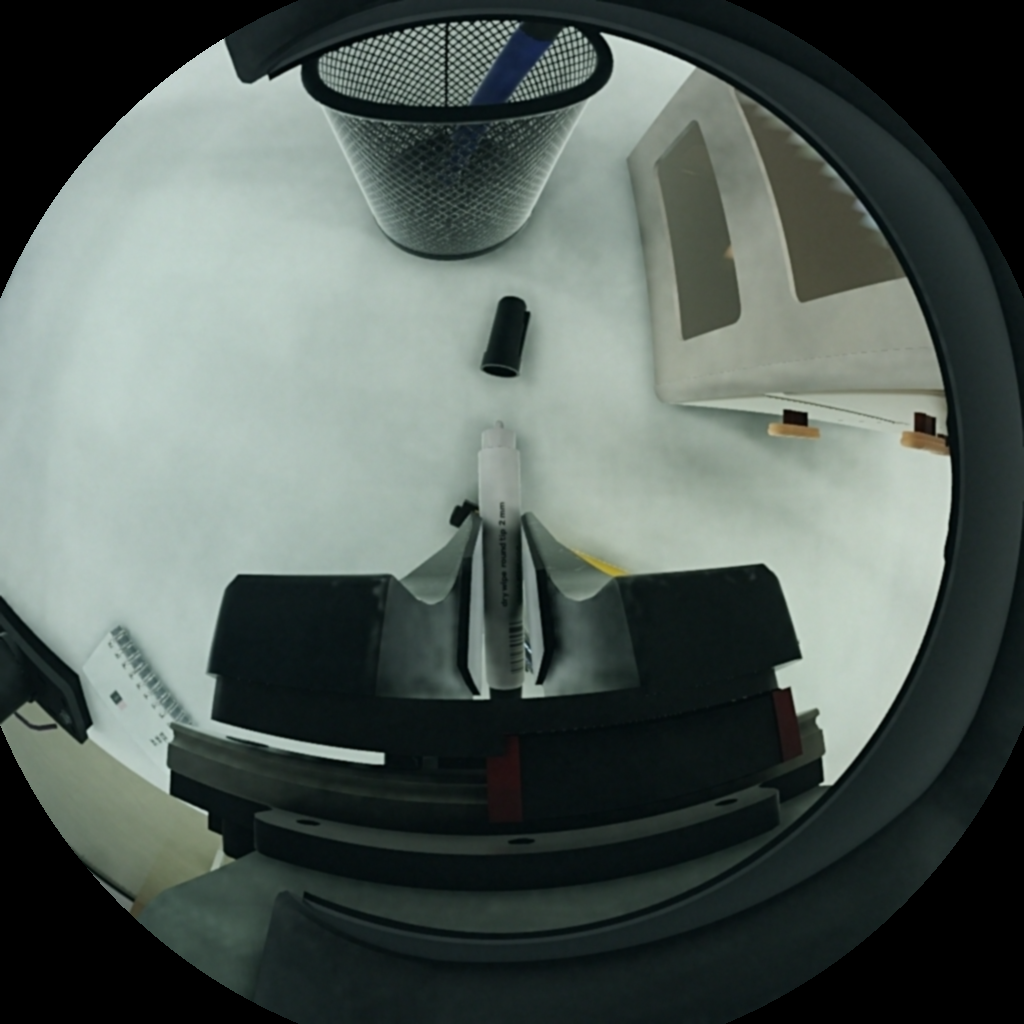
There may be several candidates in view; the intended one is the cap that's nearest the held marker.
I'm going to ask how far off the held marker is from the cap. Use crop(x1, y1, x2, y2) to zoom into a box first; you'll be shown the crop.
crop(370, 310, 590, 530)
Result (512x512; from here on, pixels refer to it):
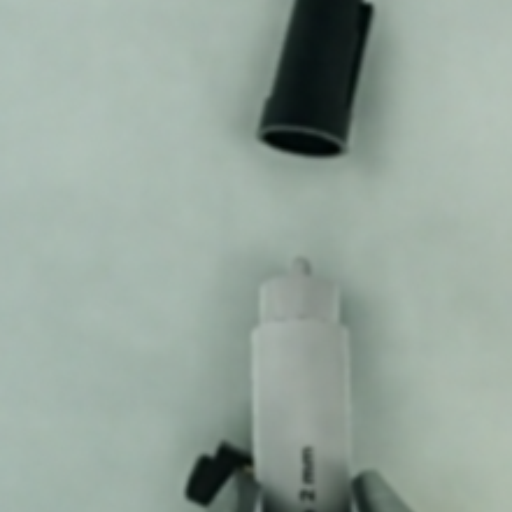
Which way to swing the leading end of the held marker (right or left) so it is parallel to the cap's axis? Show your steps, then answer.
Leading end at (300, 257)
30 mm back along its center line: (304, 432)
If it were straight, that would be at (270, 432)
The difference has a component of 32.4 px right
At about 6.07 px/mm, that's 32.4 / 6.07 = 5.3 mm
Its rear end leans asin(5.3 / 30) = 10° that way, so its leading end points left
So: Right
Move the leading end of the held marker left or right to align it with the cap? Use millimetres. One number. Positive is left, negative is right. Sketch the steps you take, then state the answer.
Leading end at (300, 257), cap at (302, 143)
Gap along the axis ≈ 20.6 mm
Pushed straight in, it lands at (320, 143)
Its miss has a component of 18.1 px right
Scale that way ≈ 5.78 px/mm
Offset = 18.1 / 5.78 = 3.1 mm
So: 3.1
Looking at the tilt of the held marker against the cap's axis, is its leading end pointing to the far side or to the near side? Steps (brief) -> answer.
If it were straight, the held marker would be seen about 80° from end-on
It's seen about 70° from end-on
Its rear end leans 80 - 70 = 10° to the near side, so its leading end points to the far side
So: Far side
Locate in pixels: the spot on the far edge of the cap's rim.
(300, 154)
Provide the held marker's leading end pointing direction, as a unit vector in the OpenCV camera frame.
[-0.03, -0.99, 0.11]
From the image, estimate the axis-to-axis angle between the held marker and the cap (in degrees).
14°
